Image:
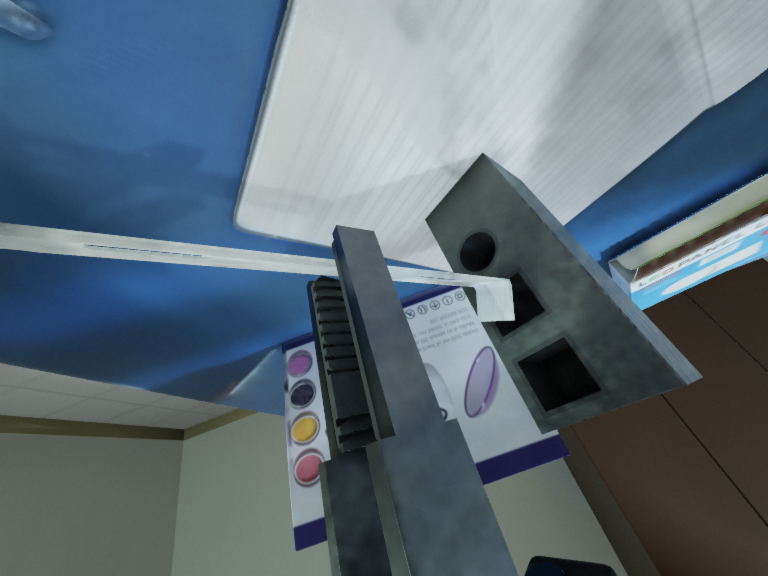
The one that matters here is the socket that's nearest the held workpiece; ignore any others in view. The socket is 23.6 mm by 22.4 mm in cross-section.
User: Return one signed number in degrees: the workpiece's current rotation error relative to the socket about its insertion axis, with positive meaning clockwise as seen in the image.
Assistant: 30

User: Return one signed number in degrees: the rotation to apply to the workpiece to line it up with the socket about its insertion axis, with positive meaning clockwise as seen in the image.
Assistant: -30

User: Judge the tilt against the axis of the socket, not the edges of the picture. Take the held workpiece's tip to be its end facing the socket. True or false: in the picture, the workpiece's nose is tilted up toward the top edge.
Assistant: True

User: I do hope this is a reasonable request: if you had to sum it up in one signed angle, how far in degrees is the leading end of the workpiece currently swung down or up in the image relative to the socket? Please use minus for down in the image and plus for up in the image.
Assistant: +5°

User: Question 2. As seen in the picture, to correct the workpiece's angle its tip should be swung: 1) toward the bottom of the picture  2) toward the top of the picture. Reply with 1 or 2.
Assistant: 1

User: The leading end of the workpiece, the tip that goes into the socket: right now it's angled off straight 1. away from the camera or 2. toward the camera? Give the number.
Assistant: 2

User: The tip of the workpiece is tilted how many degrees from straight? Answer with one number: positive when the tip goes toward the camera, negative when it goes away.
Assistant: +6°

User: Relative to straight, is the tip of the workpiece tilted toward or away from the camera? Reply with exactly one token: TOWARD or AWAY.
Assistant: TOWARD

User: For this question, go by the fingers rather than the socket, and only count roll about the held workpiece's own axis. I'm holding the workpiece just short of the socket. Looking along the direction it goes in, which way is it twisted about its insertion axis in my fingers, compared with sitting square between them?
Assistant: Clockwise

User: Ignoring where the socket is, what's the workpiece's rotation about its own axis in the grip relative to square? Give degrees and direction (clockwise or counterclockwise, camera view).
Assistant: 26° clockwise
